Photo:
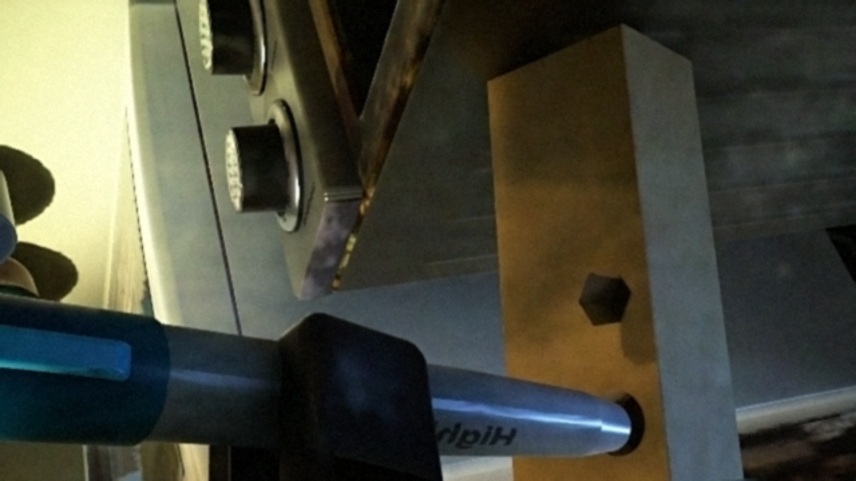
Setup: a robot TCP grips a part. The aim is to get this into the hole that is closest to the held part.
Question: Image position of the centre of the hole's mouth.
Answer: (616, 422)
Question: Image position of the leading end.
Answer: (611, 426)
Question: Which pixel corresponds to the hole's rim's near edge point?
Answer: (644, 422)
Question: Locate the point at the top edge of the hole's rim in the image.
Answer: (614, 389)
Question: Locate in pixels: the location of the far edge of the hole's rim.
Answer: (588, 423)
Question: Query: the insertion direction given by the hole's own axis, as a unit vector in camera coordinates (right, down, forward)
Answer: [0.71, 0.14, 0.69]
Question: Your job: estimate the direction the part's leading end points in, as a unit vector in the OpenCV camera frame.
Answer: [0.72, 0.20, 0.67]
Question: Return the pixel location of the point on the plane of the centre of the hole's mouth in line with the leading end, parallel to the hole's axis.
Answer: (646, 426)
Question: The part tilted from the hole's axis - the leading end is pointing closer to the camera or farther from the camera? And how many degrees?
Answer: 1 degree closer
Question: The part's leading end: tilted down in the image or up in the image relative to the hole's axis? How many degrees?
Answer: 4 degrees down
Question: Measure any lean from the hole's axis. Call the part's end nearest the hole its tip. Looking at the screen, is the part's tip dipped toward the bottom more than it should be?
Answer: Yes
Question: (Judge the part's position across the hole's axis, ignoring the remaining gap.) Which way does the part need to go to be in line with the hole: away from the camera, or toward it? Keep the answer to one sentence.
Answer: It needs to go away from the camera.
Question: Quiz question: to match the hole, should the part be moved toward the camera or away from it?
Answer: Away from it
